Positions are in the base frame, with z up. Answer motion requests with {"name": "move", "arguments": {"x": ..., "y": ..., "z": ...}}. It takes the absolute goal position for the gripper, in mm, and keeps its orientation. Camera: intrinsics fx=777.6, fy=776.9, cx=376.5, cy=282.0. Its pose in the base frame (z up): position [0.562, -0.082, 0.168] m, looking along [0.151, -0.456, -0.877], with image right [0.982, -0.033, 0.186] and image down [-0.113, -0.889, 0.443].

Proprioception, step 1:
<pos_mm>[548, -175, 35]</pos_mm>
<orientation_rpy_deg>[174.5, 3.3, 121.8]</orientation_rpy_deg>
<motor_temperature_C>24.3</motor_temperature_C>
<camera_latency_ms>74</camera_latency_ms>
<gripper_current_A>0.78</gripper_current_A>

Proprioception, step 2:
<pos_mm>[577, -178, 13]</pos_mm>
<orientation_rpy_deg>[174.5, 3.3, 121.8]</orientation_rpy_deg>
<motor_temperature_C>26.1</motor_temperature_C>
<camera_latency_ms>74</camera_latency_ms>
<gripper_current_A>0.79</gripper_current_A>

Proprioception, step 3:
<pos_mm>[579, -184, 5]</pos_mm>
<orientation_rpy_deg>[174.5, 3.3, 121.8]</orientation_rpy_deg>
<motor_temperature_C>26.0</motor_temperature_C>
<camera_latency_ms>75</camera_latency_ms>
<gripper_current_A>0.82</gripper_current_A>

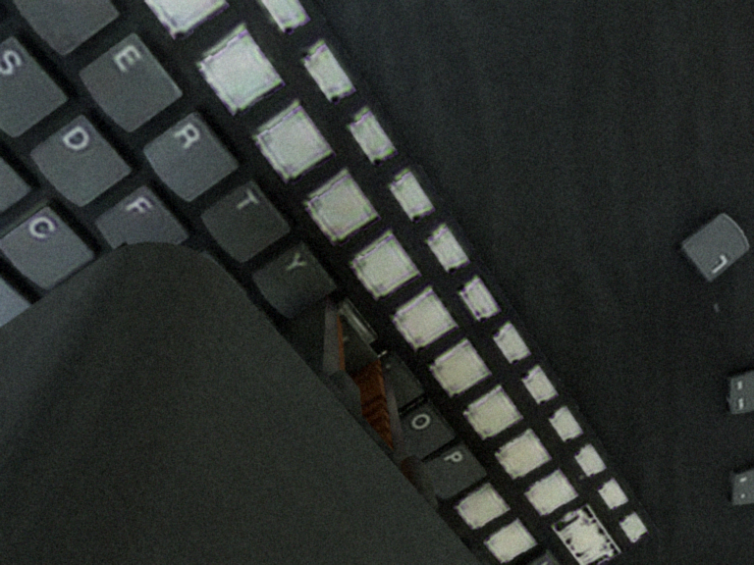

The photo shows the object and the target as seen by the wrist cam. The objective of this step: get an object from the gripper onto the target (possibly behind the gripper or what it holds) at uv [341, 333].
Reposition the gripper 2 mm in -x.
{"name": "move", "arguments": {"x": 577, "y": -184, "z": 5}}

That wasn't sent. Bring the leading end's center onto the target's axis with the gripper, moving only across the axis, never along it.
{"name": "move", "arguments": {"x": 581, "y": -181, "z": 5}}
